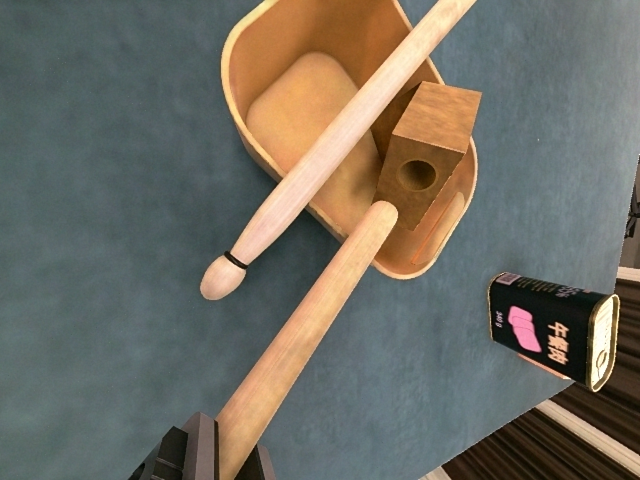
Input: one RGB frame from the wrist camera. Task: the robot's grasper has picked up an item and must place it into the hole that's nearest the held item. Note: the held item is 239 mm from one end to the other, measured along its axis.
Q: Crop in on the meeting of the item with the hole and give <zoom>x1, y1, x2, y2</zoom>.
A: <zoom>290, 130, 490, 330</zoom>
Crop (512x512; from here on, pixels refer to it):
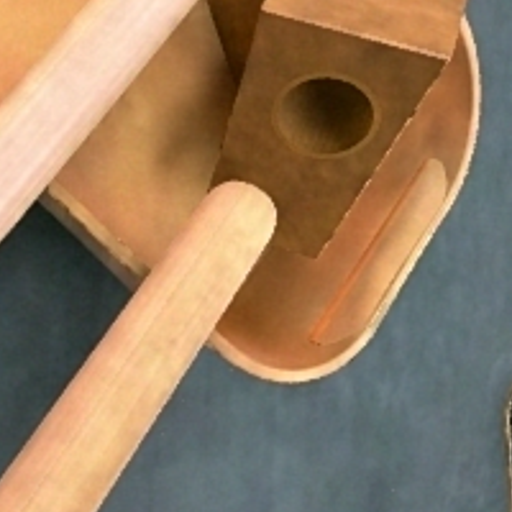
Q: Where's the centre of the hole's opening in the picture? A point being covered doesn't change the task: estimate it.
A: x=323, y=118
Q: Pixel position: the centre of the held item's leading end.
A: x=246, y=203
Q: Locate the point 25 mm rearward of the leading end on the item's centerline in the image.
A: x=189, y=287
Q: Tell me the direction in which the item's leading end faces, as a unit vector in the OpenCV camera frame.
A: [0.57, -0.70, 0.42]
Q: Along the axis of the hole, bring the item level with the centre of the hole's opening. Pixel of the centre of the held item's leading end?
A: x=265, y=162
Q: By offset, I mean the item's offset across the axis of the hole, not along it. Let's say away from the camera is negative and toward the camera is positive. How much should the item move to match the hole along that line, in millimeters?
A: +15 mm
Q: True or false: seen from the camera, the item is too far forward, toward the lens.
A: False
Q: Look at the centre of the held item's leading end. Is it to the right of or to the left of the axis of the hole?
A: left
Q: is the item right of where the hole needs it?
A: no
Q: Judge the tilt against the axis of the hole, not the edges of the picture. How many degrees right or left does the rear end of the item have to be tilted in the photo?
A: 7.0° right.
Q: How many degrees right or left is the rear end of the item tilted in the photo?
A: 7.0° left.
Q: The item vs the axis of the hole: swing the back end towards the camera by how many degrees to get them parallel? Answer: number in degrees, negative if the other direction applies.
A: -0.4
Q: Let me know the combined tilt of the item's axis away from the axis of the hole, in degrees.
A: 7.0
